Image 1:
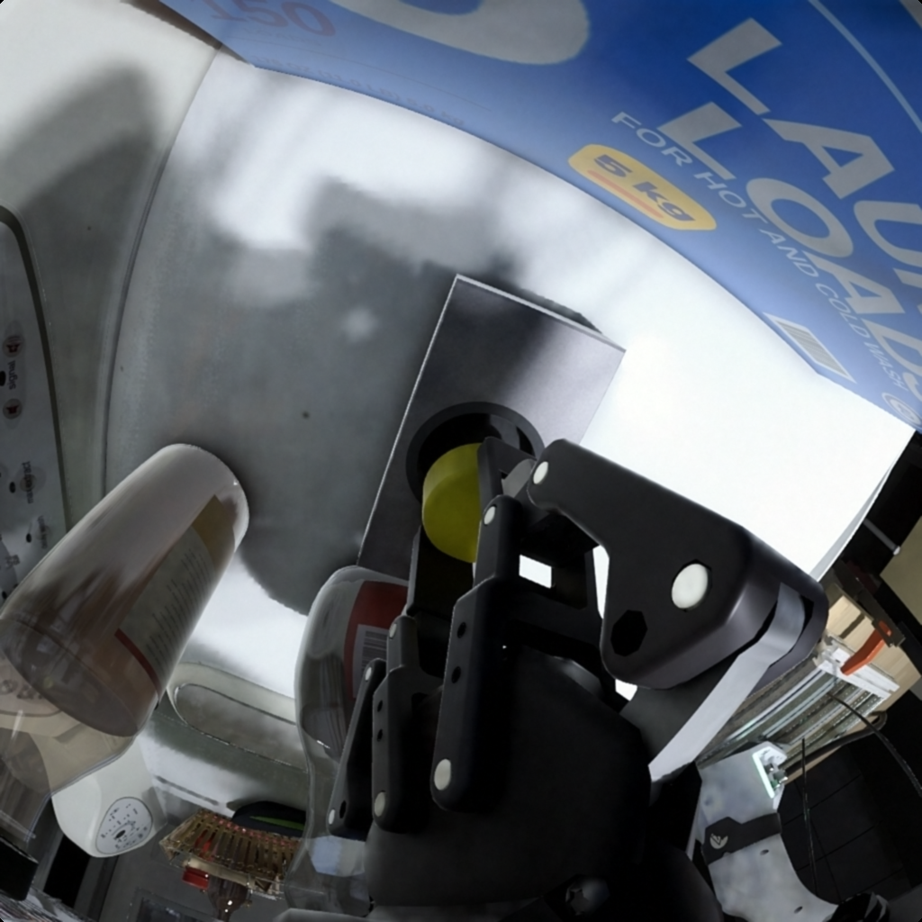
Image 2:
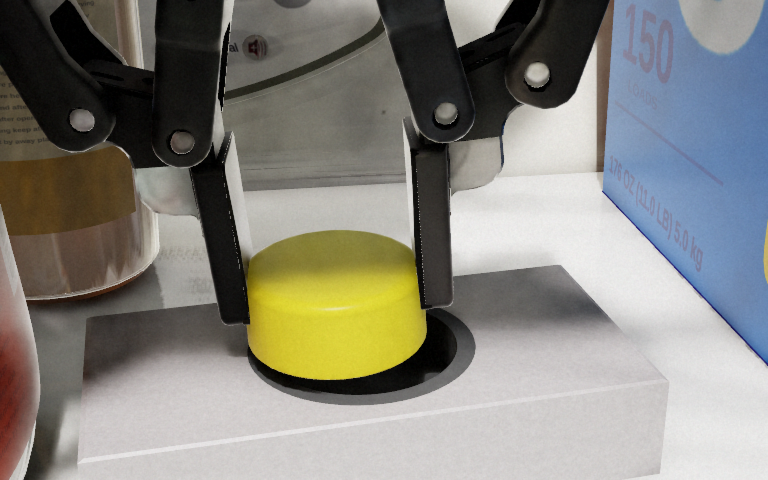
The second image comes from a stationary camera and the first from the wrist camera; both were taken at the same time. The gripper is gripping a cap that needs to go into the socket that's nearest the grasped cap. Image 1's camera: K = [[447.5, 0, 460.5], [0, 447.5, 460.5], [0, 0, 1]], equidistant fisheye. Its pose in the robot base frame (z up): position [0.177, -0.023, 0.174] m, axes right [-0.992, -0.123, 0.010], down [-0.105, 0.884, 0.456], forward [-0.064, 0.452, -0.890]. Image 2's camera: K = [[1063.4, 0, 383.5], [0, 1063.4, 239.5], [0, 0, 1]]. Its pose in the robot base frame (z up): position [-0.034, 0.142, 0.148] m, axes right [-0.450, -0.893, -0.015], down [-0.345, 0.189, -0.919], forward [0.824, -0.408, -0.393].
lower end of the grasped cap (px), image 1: (478, 492)
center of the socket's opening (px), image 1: (476, 469)
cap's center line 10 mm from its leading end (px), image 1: (480, 508)
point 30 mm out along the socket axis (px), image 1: (480, 515)
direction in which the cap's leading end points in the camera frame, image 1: [-0.03, -0.49, 0.87]
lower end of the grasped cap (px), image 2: (337, 332)
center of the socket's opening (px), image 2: (361, 344)
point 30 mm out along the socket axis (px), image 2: (358, 223)
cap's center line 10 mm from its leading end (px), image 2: (335, 292)
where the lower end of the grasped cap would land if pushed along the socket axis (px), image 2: (338, 353)
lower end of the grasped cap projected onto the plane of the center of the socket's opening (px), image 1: (477, 484)

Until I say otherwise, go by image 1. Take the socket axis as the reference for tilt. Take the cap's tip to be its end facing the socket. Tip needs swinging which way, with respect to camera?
Away from the camera.

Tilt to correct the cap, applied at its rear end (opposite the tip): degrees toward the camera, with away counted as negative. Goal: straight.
2°

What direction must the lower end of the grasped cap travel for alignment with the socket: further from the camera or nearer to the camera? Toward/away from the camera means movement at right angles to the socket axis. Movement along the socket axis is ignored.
nearer

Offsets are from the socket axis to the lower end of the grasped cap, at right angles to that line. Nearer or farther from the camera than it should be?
farther

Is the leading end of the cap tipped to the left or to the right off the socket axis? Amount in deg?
1 degree left
